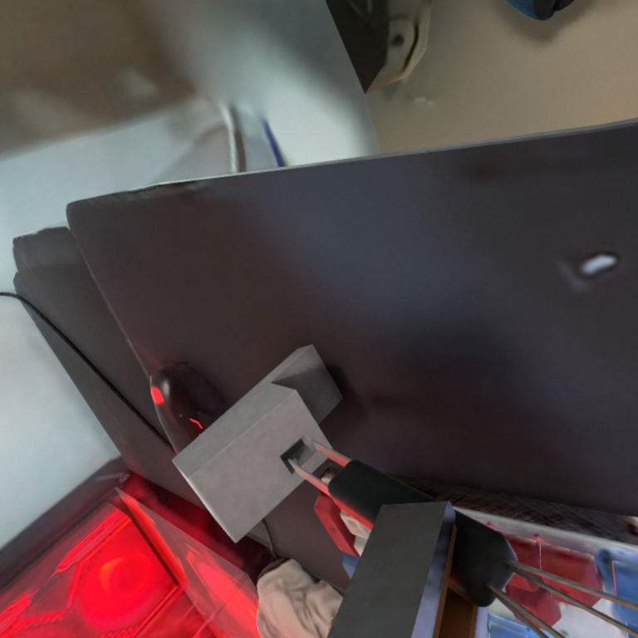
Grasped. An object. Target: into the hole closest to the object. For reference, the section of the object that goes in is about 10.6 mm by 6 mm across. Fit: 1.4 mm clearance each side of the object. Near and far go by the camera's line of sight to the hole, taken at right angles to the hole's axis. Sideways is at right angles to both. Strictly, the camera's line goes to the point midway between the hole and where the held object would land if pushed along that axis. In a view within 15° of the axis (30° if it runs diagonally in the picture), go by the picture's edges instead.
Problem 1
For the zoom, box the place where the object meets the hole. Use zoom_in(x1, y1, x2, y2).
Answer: zoom_in(220, 340, 390, 510)
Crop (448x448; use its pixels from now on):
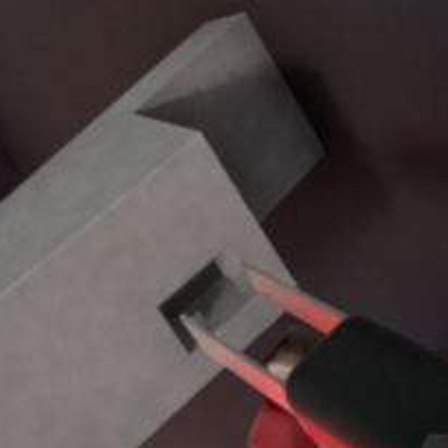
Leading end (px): (221, 304)
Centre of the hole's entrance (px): (209, 299)
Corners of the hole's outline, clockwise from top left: (156, 307), (229, 244), (259, 291), (189, 355)
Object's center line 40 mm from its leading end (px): (400, 413)
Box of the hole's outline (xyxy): [156, 244, 259, 355]
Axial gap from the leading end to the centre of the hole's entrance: 15.4 mm
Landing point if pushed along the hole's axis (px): (169, 277)
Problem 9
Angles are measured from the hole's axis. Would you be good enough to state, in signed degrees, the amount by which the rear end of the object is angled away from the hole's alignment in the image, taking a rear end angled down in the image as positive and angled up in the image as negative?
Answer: +2°
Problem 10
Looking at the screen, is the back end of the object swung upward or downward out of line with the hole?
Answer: downward
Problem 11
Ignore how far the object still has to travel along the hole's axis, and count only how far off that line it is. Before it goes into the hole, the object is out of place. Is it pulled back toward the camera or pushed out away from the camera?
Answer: Pulled back
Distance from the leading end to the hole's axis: 7.2 mm
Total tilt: 2°
